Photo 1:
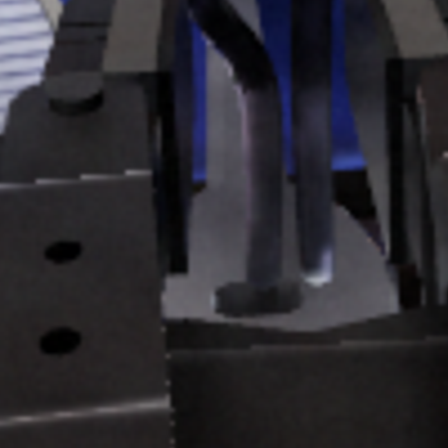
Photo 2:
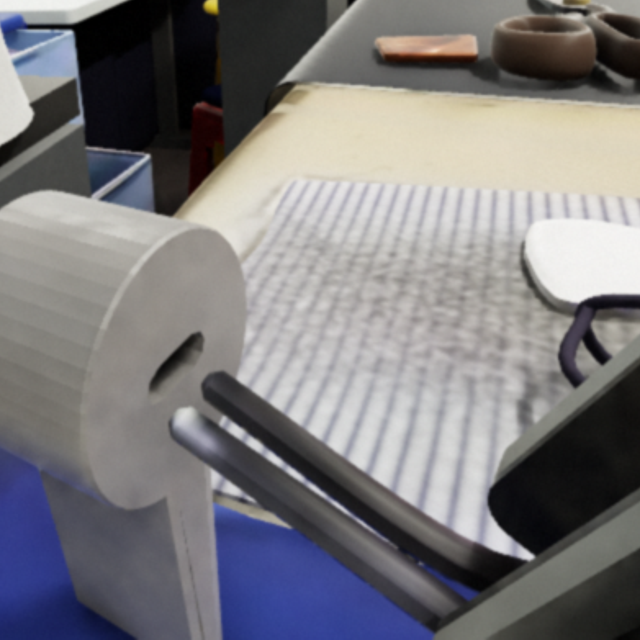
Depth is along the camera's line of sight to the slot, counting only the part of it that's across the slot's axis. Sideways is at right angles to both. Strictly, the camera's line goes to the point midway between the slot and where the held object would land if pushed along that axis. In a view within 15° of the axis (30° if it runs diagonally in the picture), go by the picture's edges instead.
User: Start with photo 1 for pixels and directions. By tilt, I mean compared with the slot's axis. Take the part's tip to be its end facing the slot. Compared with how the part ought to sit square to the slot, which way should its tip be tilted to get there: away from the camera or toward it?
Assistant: Away from the camera

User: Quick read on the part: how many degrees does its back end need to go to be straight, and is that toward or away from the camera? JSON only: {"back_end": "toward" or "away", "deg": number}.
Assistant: {"back_end": "toward", "deg": 20}

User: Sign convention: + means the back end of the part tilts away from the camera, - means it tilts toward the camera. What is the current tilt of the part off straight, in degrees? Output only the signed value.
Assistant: +20

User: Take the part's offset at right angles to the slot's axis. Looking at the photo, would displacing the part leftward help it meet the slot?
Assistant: Yes

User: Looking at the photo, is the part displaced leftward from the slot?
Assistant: No

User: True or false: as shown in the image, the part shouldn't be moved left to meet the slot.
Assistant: False
